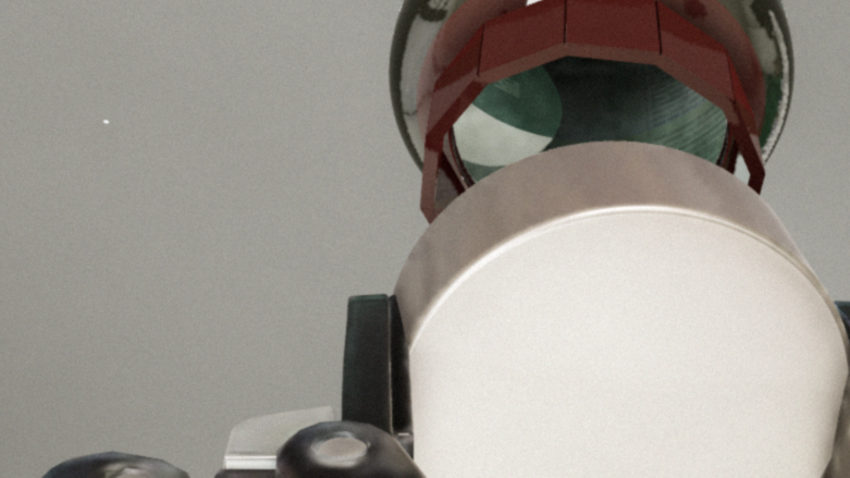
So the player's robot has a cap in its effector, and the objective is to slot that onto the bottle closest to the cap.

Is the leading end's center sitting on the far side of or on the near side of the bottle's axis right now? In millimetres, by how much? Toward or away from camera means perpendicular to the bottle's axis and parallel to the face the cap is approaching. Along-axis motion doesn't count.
6.1 mm to the far side
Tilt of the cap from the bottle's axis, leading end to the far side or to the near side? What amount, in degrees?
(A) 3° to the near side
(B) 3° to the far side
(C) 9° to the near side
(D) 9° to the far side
D
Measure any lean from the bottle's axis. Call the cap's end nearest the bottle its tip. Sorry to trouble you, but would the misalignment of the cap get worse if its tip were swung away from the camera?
Yes
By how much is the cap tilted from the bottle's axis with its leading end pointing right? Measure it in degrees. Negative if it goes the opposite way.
-9
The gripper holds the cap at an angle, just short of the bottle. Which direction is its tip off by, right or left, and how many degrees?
Left, 9 degrees
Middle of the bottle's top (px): (588, 191)
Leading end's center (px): (597, 332)
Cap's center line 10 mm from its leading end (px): (610, 376)
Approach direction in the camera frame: [0.10, -0.57, 0.81]
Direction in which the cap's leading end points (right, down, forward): [-0.04, -0.42, 0.90]
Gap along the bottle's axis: 22.4 mm
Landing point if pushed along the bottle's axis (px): (595, 226)
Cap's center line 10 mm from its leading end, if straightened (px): (598, 387)
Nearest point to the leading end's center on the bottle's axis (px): (589, 295)
